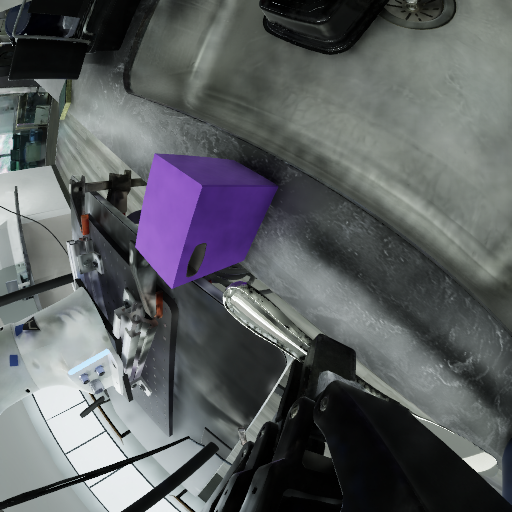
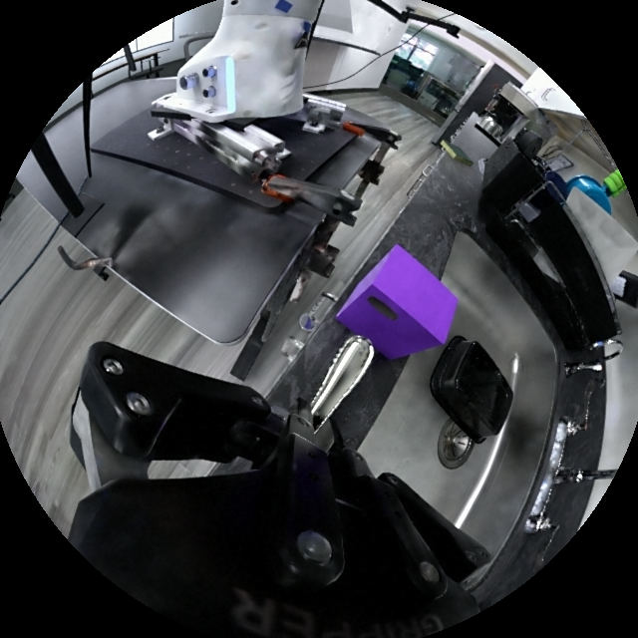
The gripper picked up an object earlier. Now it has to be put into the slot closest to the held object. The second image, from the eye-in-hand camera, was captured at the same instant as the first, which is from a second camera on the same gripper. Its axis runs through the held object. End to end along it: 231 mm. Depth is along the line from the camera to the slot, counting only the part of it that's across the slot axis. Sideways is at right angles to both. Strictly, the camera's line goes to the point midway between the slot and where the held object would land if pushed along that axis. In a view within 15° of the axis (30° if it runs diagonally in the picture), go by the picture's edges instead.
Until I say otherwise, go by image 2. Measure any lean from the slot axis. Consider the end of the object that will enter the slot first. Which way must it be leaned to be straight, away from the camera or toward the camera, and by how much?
Away from the camera, 4°
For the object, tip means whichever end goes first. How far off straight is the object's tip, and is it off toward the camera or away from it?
4°, toward the camera
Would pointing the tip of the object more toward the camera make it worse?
Yes
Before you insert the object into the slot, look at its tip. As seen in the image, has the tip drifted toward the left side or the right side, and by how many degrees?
The right side, 2 degrees
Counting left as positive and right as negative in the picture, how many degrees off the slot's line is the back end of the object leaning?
2°
